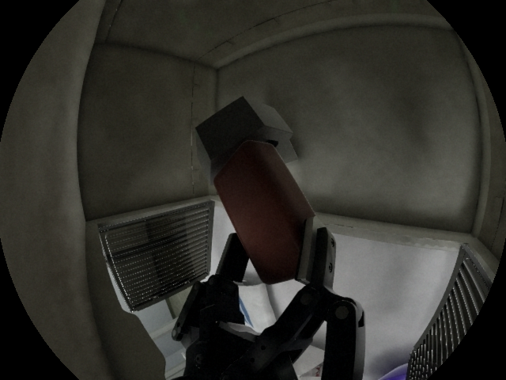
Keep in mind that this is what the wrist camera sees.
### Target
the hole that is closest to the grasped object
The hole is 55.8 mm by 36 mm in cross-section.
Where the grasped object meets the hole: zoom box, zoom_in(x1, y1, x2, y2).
zoom_in(150, 110, 350, 310)
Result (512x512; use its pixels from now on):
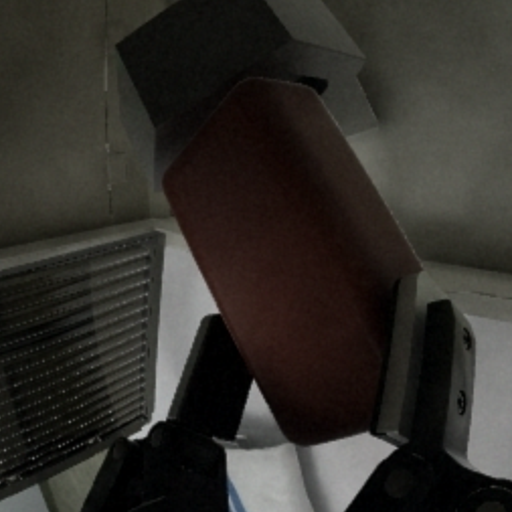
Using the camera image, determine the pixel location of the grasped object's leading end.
(228, 127)
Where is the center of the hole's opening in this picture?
(258, 126)
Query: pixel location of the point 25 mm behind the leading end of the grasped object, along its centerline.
(264, 192)
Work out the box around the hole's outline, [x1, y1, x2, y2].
[182, 71, 336, 173]
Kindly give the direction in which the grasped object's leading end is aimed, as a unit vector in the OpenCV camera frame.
[-0.45, -0.85, 0.28]
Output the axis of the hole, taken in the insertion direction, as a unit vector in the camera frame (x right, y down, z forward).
[-0.48, -0.85, 0.23]
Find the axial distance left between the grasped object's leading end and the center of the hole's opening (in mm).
3 mm
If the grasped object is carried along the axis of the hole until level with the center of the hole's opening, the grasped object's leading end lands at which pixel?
(225, 120)
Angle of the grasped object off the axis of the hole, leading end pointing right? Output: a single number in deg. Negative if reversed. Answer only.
1
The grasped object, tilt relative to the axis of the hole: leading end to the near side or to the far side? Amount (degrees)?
far side, 3°
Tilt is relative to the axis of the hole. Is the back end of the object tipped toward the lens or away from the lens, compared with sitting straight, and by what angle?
Toward the lens, 3°
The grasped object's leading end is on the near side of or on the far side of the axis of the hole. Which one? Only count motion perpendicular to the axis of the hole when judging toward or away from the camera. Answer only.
near side
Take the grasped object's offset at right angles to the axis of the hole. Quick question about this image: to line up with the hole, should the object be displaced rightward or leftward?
It should be displaced rightward.
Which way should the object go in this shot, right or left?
It should go right.
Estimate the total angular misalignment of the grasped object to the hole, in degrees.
3°
